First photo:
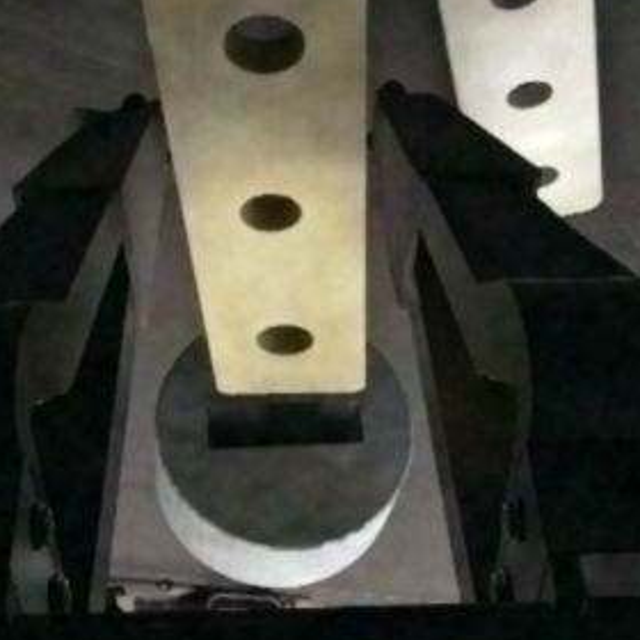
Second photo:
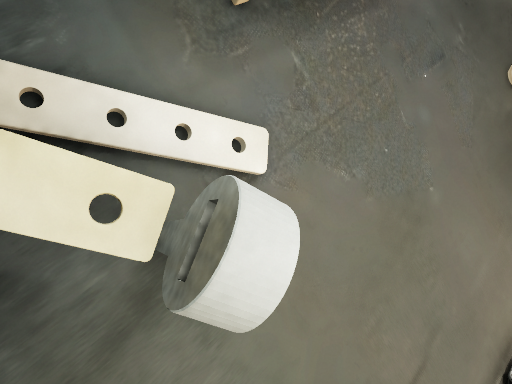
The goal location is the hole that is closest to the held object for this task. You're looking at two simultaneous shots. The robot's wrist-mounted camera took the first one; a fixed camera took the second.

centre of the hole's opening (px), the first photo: [284, 424]
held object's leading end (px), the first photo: [291, 379]
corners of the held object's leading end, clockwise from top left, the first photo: [221, 367], [362, 362], [364, 392], [220, 396]
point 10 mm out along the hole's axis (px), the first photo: [289, 403]
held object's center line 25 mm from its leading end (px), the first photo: [286, 306]
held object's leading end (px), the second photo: [163, 223]
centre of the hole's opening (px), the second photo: [197, 238]
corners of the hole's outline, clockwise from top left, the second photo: [208, 200], [218, 198], [185, 282], [176, 278]
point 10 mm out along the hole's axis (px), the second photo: [171, 227]
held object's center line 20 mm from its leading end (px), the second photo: [103, 206]
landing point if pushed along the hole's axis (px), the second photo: [194, 236]
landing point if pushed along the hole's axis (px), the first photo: [286, 405]

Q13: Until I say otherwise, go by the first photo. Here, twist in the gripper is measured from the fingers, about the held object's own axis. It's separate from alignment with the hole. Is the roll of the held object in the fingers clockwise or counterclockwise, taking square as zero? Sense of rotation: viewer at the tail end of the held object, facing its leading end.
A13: clockwise

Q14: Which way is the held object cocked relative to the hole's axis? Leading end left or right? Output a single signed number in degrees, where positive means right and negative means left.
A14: 8

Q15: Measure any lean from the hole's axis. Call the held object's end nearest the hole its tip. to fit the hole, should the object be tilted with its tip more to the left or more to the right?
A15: left

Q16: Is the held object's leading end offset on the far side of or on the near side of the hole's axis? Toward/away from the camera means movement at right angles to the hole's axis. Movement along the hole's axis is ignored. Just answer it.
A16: far side

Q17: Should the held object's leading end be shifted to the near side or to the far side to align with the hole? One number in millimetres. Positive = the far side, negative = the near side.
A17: -3.9

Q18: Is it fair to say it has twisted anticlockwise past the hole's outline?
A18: No

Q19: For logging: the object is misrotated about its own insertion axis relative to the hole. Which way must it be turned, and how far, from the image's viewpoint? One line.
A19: counterclockwise 4 degrees

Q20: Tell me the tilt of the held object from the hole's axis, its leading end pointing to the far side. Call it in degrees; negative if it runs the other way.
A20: -4

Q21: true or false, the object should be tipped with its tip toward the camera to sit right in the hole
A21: false

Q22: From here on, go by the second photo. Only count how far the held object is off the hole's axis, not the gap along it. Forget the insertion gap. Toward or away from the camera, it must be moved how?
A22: Toward the camera
